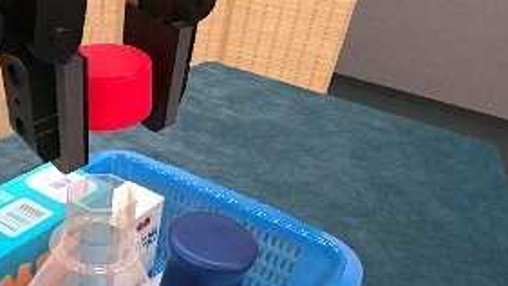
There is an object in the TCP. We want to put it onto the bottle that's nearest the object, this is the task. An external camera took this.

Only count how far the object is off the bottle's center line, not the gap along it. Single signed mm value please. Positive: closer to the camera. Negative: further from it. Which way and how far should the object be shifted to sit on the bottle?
4
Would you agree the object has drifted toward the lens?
No
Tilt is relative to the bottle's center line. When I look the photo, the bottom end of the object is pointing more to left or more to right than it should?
right
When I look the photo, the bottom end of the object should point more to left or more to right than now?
left
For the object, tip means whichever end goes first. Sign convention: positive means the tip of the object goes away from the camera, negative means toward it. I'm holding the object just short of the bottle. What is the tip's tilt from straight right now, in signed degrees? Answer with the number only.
5.0
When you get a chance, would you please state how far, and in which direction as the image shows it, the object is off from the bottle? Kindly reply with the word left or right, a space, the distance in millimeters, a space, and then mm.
left 2 mm
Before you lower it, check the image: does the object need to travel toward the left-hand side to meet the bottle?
No
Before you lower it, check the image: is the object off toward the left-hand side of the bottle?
Yes
